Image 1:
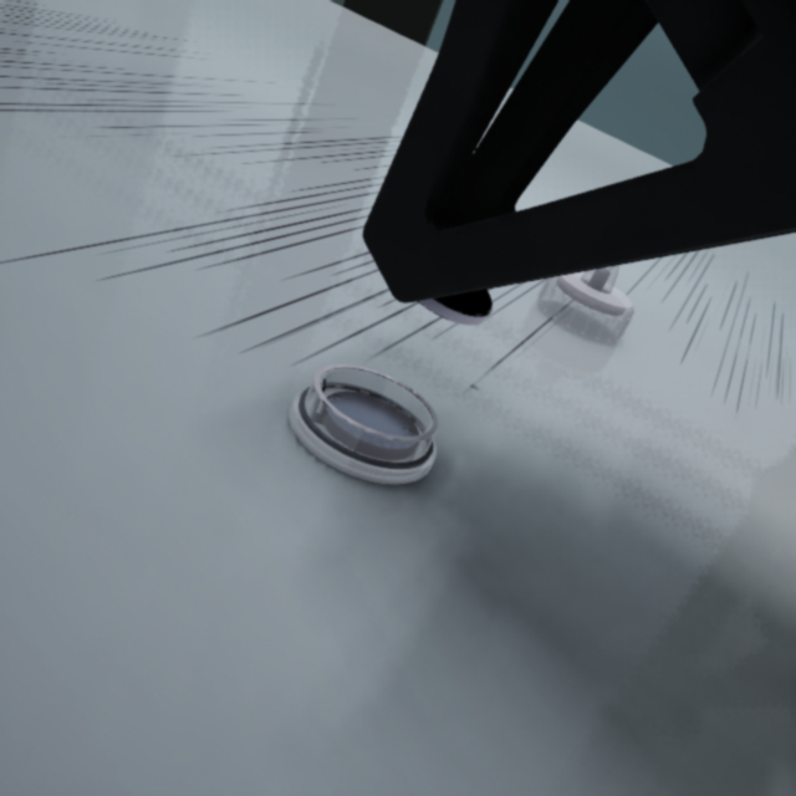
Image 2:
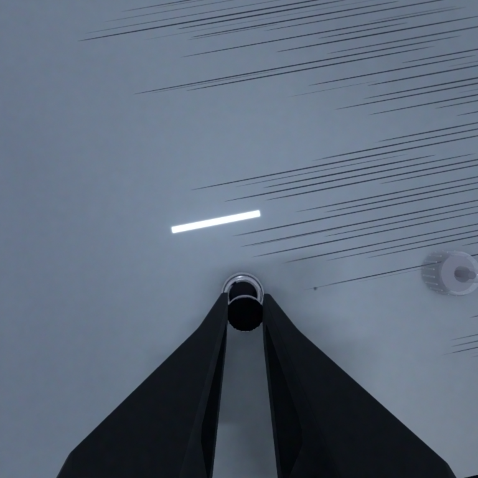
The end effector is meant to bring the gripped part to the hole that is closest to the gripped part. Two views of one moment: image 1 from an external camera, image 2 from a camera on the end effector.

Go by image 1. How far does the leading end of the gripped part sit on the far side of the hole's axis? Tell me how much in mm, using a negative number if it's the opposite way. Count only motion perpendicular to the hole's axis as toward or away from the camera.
-0.5
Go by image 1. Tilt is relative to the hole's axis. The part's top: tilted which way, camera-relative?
Toward the camera.
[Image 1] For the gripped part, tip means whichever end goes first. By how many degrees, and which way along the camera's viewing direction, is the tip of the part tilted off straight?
6° away from the camera
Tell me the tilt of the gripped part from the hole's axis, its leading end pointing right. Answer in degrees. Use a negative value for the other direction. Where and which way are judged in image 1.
-9
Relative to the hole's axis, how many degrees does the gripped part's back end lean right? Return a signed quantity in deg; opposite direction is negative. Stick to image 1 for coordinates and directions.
+9
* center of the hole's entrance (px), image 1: (377, 400)
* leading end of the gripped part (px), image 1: (436, 291)
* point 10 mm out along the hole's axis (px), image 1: (396, 356)
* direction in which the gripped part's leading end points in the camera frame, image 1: [-0.50, 0.70, 0.51]
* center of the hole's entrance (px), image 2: (242, 296)
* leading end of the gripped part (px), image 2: (245, 311)
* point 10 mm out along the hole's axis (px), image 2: (243, 300)
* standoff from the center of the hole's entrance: 24.9 mm
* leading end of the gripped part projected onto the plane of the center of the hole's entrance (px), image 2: (243, 299)
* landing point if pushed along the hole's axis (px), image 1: (385, 405)
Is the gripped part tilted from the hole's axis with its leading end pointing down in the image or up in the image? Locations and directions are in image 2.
up
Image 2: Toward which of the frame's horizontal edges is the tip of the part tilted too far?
Toward the top edge
